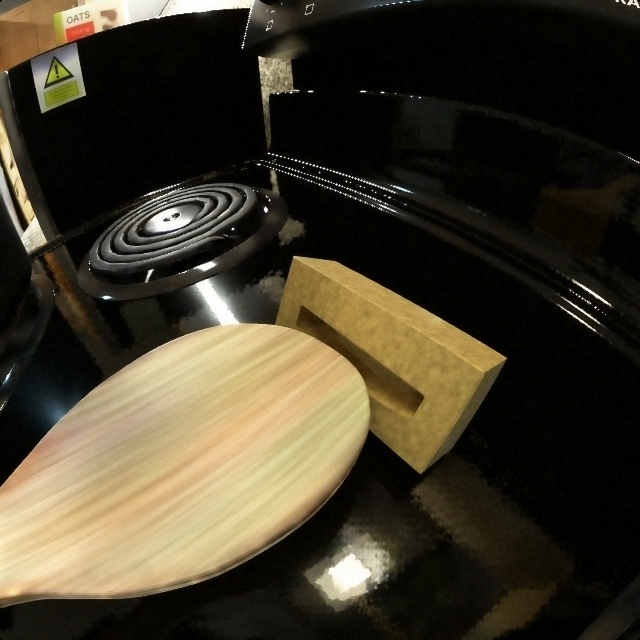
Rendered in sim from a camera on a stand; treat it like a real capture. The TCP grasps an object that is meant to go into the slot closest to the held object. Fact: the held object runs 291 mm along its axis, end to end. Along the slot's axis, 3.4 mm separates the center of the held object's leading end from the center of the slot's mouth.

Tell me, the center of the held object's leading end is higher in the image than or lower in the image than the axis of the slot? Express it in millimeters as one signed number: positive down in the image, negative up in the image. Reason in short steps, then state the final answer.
Leading end at (328, 350), slot at (347, 359)
Gap along the axis ≈ 3.4 mm
Pushed straight in, it lands at (336, 349)
Its miss has a component of 11.7 px up in the image
Scale that way ≈ 3.36 px/mm
Offset = 11.7 / 3.36 = 3.5 mm
Answer: -3.5
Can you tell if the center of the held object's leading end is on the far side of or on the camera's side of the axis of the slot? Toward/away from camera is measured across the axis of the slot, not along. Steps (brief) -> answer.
Leading end at (328, 350), slot at (347, 359)
Gap along the axis ≈ 3.4 mm
Pushed straight in, it lands at (336, 349)
Its miss has a component of 10.2 px away from the camera
Scale that way ≈ 2.43 px/mm
Offset = 10.2 / 2.43 = 4.2 mm
Answer: Far side
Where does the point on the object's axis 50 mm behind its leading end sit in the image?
(177, 445)
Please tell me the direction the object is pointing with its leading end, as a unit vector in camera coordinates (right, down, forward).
[0.65, -0.36, 0.67]
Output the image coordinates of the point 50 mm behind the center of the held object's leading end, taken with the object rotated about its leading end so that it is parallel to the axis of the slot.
(153, 372)
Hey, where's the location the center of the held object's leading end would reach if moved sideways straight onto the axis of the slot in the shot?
(339, 360)
